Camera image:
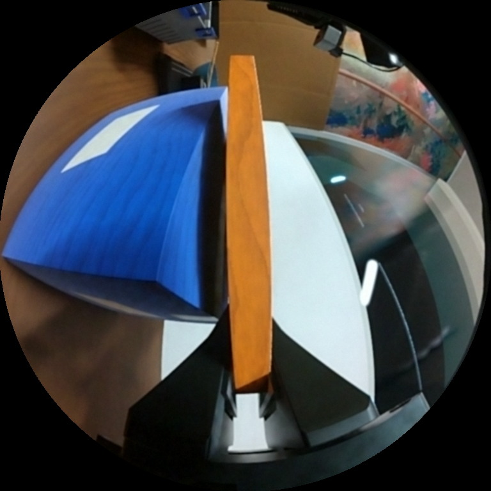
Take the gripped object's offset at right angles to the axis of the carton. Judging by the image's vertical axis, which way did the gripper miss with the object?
Down
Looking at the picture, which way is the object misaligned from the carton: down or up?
Down
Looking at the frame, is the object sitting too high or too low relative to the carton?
Too low
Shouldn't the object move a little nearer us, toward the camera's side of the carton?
No
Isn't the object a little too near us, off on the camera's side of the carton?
Yes
